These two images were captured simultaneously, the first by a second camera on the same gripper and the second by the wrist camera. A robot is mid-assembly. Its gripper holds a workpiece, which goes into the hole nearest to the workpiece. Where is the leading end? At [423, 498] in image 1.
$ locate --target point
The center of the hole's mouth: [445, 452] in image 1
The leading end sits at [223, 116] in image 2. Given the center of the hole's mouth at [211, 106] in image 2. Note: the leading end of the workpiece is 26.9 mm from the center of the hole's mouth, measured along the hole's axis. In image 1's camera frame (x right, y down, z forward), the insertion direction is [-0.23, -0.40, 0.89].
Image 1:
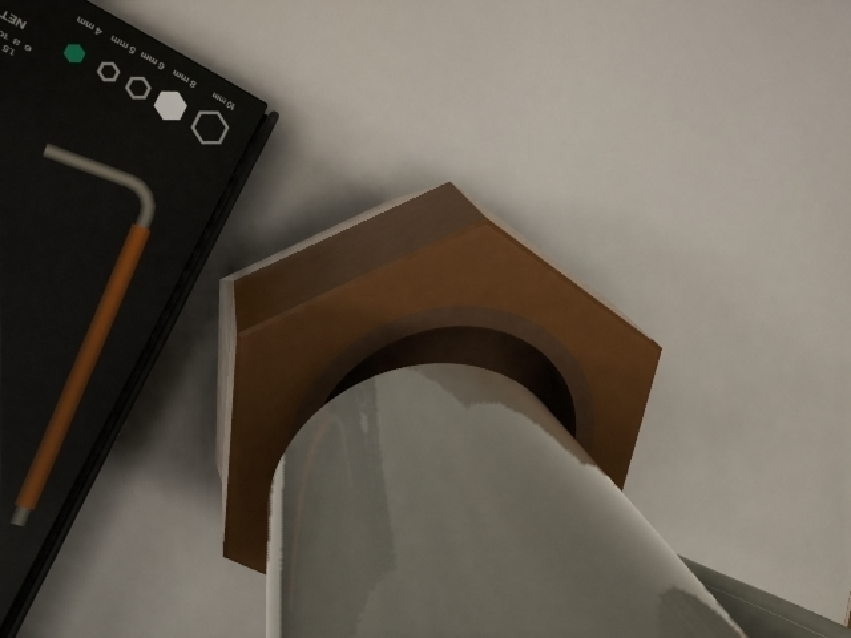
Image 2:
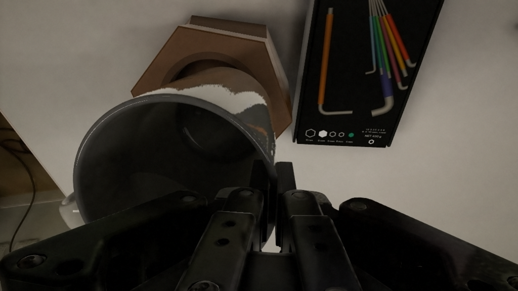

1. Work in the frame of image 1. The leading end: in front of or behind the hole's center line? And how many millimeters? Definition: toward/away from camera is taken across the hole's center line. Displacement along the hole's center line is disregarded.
In front, 10.6 mm
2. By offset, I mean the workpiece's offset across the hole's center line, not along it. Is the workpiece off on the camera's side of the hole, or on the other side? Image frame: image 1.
the camera's side
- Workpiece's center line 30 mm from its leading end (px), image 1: [457, 590]
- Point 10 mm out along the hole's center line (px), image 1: [455, 474]
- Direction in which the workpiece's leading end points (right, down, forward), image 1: [-0.23, -0.41, 0.88]
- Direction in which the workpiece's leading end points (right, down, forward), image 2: [0.07, -0.33, 0.94]
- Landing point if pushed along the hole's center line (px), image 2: [229, 107]
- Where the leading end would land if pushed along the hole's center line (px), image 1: [399, 435]
